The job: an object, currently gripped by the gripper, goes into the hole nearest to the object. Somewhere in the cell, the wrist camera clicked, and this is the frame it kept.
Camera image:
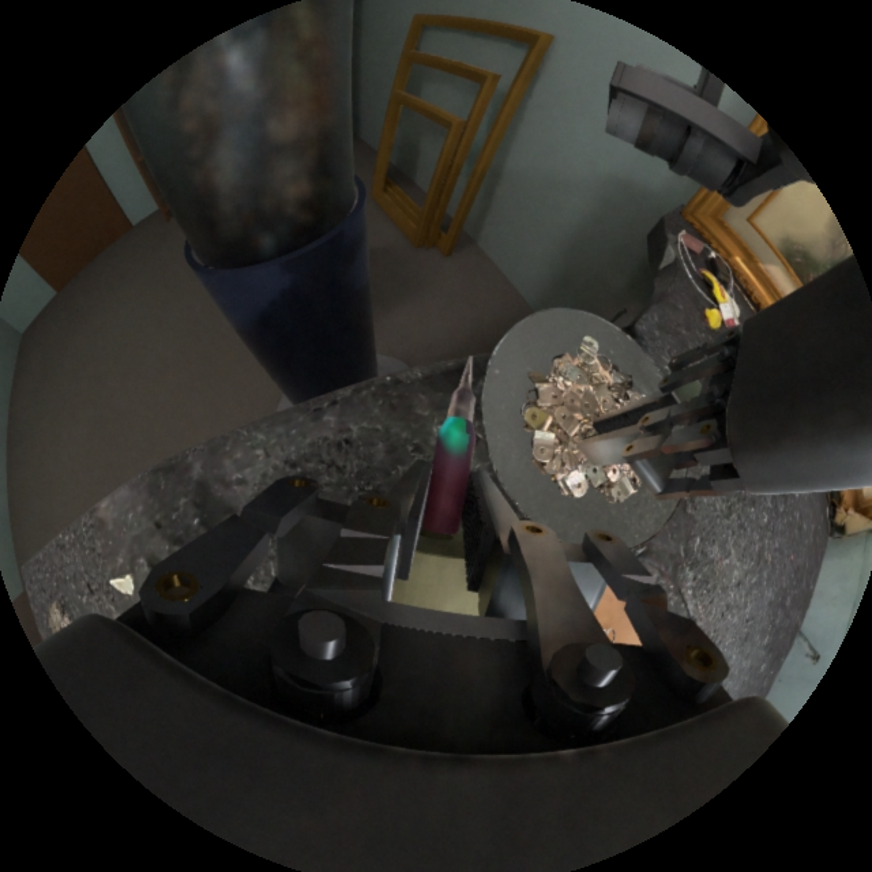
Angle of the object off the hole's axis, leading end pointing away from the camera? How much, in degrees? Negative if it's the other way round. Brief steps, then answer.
If it were straight, the object would be seen about 77° from end-on
It's seen about 83° from end-on
Its rear end leans 83 - 77 = 6° farther from the camera, so its leading end points closer to the camera
Final answer: -6

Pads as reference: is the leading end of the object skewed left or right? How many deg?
0°

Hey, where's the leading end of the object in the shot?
(439, 530)

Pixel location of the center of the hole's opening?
(433, 533)

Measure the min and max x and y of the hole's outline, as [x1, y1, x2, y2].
[413, 528, 453, 540]

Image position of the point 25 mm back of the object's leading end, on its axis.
(449, 476)

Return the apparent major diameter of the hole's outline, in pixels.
41

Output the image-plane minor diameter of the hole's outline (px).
10

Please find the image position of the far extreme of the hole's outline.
(434, 529)

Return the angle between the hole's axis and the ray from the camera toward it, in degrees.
76

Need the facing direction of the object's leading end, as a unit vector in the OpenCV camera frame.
[-0.18, 0.97, -0.18]

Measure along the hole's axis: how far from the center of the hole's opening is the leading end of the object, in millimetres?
4.7 mm

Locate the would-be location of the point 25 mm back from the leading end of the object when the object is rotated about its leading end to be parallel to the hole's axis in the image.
(449, 476)

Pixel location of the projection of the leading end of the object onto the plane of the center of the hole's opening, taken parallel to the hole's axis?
(437, 540)

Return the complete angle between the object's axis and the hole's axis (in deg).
6
